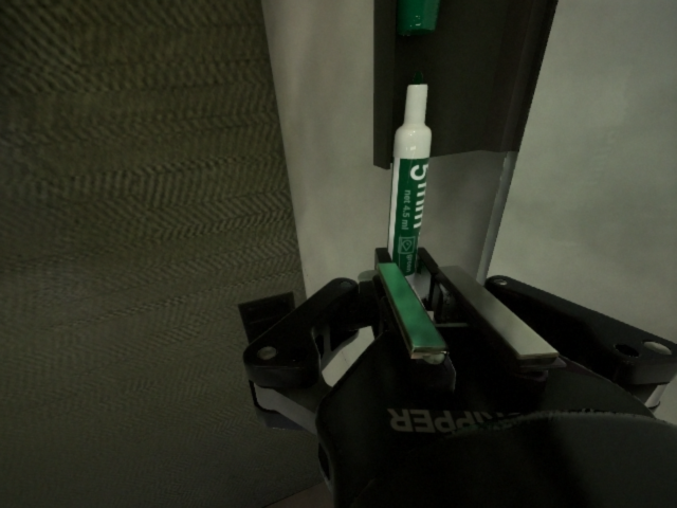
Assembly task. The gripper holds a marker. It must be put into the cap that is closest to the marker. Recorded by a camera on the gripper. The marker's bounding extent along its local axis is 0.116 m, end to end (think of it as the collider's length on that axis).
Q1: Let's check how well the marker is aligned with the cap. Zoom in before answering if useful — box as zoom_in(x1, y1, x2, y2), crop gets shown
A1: zoom_in(350, 0, 510, 160)
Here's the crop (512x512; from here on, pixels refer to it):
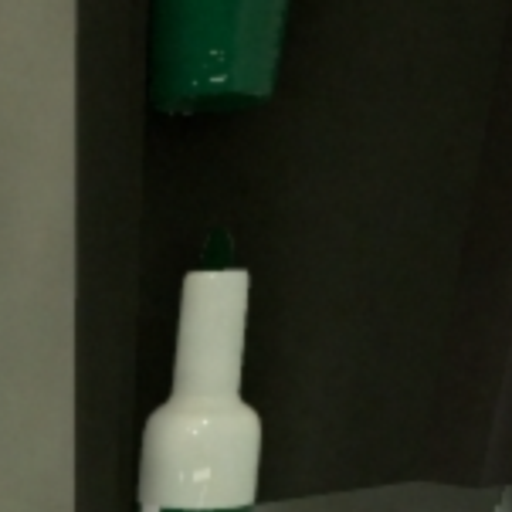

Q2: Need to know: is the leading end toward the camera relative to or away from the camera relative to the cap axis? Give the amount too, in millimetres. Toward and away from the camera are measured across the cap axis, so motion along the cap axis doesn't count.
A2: Unclear from this view: somewhere between 5.0 mm toward and 6.0 mm away. I'd look again from closer, or from another side.

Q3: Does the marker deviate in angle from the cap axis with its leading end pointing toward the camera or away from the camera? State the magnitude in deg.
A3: away, 2°

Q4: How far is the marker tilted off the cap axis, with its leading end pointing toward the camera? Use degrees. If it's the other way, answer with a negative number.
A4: -2

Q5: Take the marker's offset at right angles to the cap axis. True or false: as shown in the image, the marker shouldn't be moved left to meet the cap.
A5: False

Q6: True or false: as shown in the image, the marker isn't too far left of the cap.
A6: True

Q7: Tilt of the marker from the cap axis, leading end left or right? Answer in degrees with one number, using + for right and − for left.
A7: -1

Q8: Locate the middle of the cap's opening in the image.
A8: (210, 103)

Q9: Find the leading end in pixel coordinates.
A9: (220, 228)

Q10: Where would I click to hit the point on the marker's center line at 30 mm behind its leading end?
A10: (198, 464)

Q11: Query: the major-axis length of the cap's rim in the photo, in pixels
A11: 107 px

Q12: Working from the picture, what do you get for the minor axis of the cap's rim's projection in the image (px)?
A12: 18 px

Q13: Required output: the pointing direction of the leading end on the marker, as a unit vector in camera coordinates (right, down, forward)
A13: [-0.03, -0.88, -0.48]

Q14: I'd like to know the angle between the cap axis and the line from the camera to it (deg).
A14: 82°

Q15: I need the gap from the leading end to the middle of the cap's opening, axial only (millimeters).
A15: 13.9 mm

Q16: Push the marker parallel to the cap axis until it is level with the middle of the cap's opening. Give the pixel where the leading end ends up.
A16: (233, 97)

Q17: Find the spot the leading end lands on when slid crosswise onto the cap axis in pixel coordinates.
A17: (198, 230)

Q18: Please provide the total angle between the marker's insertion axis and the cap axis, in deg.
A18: 2°
